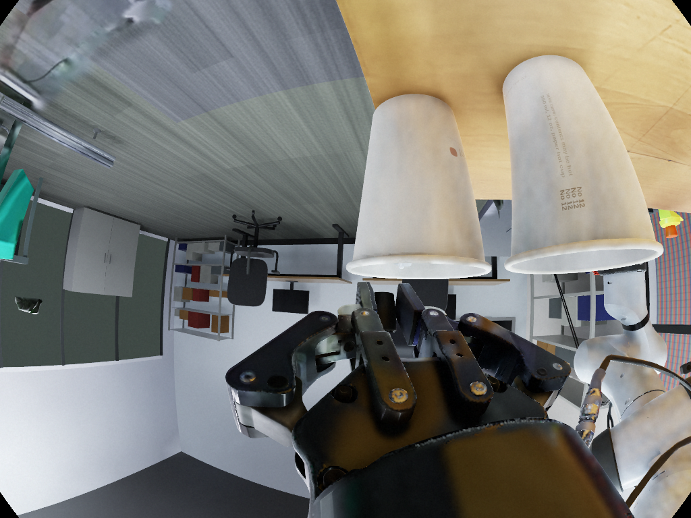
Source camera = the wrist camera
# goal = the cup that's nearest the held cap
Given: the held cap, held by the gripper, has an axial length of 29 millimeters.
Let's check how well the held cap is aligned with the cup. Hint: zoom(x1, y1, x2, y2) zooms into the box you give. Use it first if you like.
zoom(200, 120, 540, 460)
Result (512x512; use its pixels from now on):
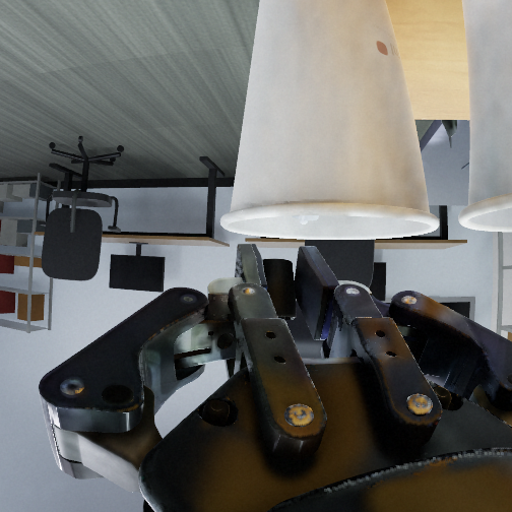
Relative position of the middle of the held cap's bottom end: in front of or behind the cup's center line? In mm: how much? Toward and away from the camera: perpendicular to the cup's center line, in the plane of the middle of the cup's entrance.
Can't tell exactly from this view: somewhere between 5.0 mm in front and 9.0 mm behind. A closer look or another angle would help.
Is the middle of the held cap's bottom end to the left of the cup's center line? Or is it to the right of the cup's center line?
left
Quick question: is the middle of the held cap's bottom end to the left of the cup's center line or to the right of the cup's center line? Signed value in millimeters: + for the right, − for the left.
-22.8
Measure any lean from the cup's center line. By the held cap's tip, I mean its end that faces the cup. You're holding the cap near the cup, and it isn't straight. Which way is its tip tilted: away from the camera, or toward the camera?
away
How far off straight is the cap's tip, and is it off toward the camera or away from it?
12°, away from the camera
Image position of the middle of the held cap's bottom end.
(273, 262)
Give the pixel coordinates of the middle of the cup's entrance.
(329, 230)
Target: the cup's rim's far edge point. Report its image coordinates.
(324, 239)
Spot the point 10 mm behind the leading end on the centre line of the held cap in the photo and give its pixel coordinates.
(273, 286)
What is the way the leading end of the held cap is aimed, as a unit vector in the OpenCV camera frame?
[0.03, -0.94, 0.35]
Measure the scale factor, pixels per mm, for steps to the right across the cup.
2.4
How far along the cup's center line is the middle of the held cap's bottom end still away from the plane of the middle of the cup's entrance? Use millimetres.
13.3 mm
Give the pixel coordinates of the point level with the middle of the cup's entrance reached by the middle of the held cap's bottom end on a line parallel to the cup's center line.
(274, 230)
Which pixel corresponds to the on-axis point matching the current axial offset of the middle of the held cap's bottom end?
(329, 263)
